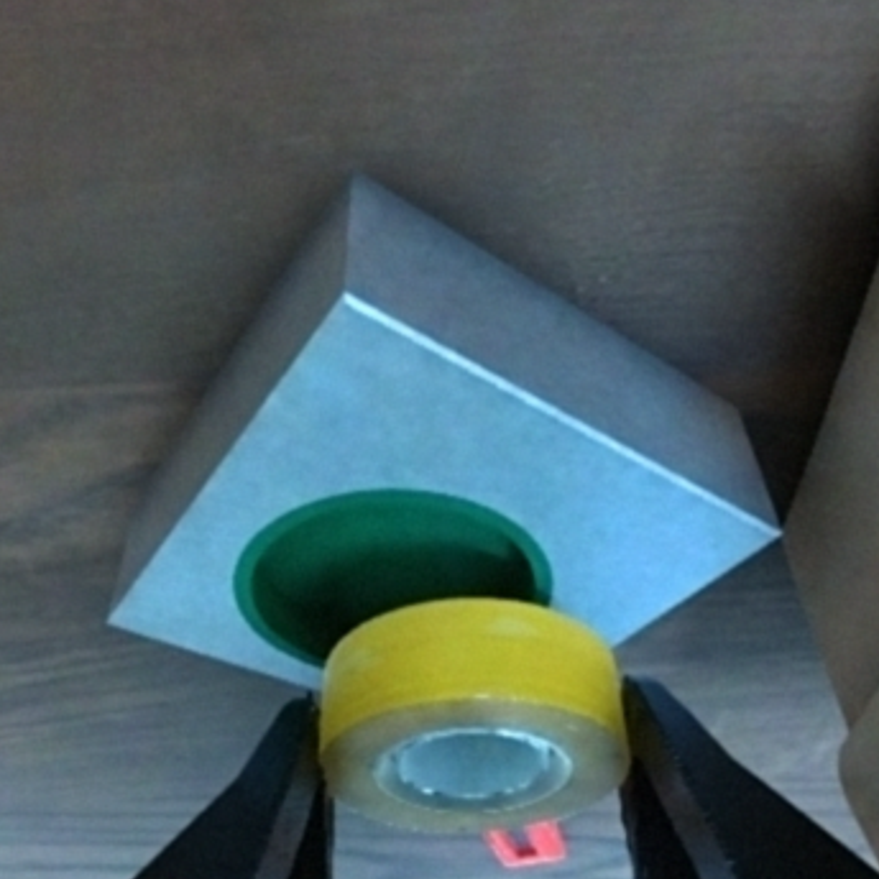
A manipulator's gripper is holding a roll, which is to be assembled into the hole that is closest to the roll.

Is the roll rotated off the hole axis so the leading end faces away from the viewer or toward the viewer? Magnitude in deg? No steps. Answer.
1 degree toward
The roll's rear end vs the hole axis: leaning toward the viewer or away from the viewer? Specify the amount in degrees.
1 degree away
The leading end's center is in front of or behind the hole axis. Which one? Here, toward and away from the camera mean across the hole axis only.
Behind
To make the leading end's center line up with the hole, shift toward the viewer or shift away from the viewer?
Toward
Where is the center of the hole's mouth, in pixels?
(394, 596)
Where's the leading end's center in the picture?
(469, 680)
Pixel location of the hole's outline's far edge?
(400, 671)
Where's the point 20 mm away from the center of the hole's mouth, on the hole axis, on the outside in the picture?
(394, 684)
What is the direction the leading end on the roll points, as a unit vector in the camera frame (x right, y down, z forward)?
[-0.01, -0.78, 0.63]
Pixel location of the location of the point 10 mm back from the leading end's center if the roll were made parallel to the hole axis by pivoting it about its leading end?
(472, 727)
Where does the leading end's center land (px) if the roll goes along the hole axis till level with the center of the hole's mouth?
(465, 608)
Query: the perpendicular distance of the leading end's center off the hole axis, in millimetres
14.9
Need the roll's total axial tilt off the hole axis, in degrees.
2
